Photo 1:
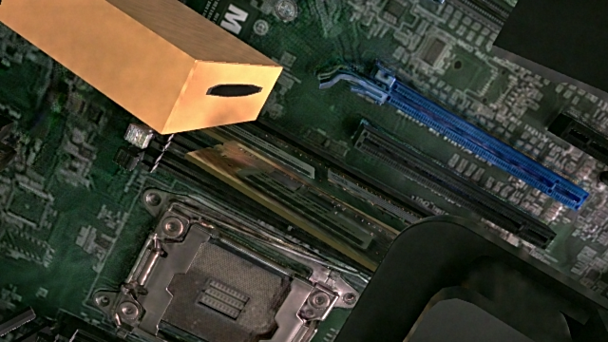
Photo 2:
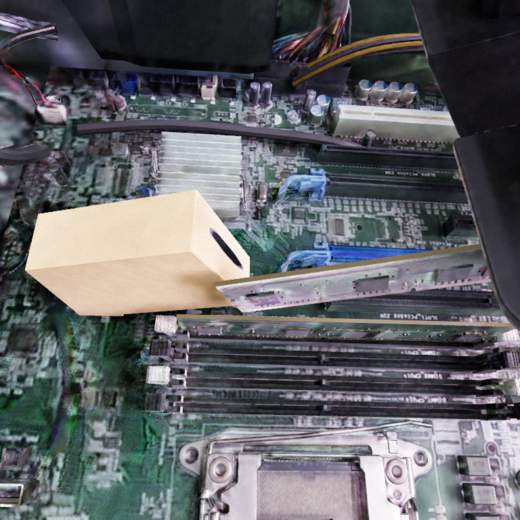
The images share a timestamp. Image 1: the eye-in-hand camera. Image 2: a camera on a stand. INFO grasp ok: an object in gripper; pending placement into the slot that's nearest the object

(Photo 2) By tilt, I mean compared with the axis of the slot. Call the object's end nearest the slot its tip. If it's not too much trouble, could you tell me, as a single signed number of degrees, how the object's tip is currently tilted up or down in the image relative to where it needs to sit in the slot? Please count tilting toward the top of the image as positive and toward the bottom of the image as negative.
-2.7°
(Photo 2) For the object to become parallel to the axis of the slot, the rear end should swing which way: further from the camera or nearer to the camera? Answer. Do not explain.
Nearer
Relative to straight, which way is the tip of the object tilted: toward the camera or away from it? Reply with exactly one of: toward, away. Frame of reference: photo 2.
toward
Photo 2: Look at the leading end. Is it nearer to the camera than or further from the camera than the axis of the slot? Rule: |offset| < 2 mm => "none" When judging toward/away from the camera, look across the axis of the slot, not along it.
Nearer
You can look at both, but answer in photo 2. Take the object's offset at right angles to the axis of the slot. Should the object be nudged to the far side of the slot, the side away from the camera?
Yes
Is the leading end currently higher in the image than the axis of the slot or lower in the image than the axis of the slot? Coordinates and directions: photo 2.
Lower
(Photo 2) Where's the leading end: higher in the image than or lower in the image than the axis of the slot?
Lower
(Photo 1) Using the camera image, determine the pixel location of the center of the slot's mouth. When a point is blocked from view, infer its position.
(237, 90)
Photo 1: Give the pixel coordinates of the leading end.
(211, 147)
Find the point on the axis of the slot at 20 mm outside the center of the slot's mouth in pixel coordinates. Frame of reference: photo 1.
(292, 126)
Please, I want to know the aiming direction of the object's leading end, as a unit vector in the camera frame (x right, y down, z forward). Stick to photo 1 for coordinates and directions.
[-0.85, -0.49, 0.18]
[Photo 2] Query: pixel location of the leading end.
(229, 298)
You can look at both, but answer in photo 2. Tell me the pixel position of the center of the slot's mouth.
(228, 251)
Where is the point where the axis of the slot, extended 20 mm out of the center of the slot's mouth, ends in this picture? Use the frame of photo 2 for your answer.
(282, 245)
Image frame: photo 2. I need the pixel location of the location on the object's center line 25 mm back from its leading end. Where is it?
(302, 289)
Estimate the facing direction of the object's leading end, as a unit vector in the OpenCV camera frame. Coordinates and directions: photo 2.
[-0.97, 0.15, 0.20]
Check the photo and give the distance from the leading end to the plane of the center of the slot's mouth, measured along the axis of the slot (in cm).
0.18 cm
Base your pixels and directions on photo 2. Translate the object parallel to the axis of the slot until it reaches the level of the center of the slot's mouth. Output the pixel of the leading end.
(224, 299)
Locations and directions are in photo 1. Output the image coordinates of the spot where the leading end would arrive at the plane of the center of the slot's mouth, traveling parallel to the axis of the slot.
(206, 144)
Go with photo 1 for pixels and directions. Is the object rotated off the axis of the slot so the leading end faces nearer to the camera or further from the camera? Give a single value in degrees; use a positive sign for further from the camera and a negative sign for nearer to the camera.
-0.5
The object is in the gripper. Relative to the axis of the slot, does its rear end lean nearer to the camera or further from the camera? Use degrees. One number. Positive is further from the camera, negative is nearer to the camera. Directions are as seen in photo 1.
0.5
